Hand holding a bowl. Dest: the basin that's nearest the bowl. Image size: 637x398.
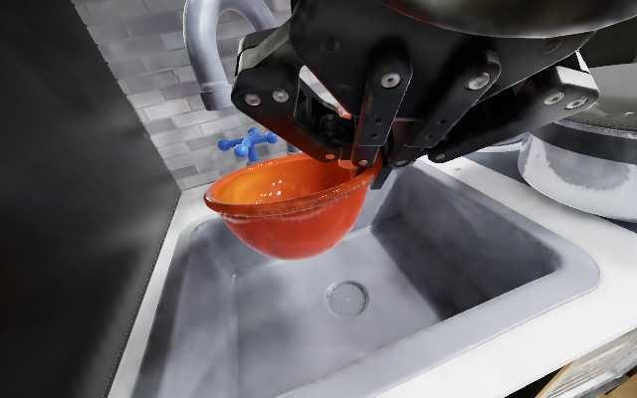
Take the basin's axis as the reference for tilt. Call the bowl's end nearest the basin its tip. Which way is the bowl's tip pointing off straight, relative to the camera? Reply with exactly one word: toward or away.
toward
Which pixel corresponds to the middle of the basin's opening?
[335, 239]
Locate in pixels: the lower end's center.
[304, 237]
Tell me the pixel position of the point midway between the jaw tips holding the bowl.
[364, 176]
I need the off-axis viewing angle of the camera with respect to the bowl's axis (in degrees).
59
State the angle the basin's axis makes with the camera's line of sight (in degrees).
46
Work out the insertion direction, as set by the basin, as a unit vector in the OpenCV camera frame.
[0.17, 0.82, 0.55]
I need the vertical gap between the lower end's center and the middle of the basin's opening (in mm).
6
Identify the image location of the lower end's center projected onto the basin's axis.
[333, 233]
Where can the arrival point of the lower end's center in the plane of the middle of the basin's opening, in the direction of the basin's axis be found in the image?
[305, 244]
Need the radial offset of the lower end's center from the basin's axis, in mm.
23
